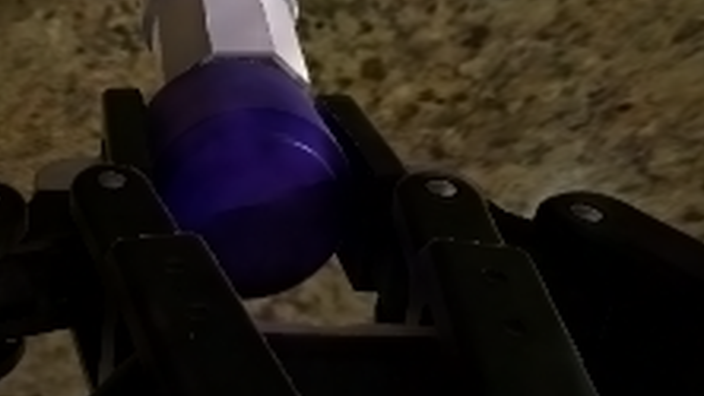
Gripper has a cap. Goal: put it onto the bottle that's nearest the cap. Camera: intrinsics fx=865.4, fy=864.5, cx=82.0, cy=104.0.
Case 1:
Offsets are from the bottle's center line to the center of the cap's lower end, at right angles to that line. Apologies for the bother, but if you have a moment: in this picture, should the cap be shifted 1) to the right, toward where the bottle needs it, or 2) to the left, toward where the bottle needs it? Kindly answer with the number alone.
1

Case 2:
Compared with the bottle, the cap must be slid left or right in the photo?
Right

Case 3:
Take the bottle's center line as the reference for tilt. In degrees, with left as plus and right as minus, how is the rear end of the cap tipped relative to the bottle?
-6°

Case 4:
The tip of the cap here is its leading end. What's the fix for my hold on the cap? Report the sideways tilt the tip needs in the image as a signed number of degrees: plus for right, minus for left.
6°

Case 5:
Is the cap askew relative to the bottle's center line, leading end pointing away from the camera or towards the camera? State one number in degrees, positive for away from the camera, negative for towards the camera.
21

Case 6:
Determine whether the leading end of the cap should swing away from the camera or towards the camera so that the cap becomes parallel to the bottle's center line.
Towards

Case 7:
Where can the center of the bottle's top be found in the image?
(234, 107)

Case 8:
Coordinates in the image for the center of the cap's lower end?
(224, 143)

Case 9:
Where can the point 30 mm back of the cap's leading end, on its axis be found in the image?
(255, 219)

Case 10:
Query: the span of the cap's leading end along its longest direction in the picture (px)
184 px

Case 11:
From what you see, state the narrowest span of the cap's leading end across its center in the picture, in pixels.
162 px

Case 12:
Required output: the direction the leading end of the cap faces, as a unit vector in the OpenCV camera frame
[-0.02, -0.38, 0.93]

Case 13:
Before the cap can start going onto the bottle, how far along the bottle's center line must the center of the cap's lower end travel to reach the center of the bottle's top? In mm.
9 mm

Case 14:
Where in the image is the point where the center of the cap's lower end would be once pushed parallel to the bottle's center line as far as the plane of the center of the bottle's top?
(218, 110)

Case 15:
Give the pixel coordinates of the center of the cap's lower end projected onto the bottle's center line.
(240, 139)

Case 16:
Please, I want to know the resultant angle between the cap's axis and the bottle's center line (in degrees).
21°

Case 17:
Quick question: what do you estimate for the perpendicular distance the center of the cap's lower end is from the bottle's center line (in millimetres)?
3 mm
